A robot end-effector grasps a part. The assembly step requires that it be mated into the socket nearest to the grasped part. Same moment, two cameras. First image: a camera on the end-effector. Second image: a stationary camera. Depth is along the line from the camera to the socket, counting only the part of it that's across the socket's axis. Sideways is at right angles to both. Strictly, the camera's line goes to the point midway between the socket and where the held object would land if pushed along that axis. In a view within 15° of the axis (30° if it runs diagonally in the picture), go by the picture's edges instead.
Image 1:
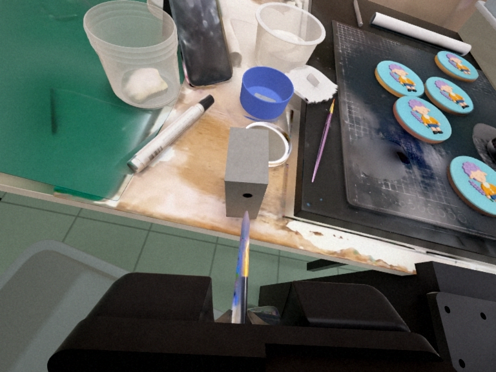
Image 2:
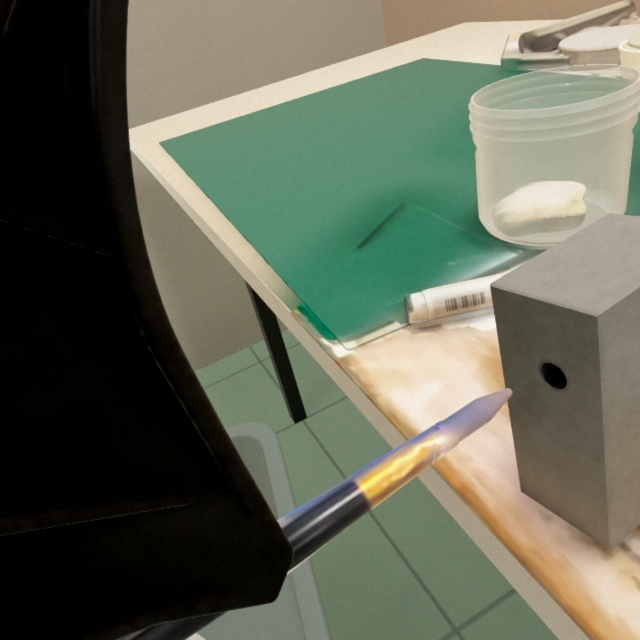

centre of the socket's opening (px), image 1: [247, 195]
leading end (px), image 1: [246, 211]
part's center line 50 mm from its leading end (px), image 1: [241, 276]
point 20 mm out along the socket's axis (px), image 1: [246, 217]
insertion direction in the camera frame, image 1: [0.04, -0.88, 0.47]
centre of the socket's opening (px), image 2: [553, 376]
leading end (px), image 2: [509, 391]
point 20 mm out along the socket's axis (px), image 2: [503, 411]
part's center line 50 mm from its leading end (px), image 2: [358, 494]
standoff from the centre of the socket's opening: 16.5 mm
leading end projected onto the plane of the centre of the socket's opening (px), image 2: [551, 362]
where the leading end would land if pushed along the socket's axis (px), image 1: [247, 193]
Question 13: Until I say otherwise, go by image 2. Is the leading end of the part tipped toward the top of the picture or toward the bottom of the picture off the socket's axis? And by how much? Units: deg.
down, 0.6°
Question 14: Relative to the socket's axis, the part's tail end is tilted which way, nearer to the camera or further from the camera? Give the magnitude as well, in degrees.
further, 1.0°
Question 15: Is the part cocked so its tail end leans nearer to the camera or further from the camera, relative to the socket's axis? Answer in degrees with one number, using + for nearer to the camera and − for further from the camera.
-1.0
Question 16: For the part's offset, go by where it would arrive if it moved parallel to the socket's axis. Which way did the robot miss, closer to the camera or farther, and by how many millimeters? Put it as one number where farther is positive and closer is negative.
-3.2 mm
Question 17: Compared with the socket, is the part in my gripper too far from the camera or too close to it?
It's too close to the camera.
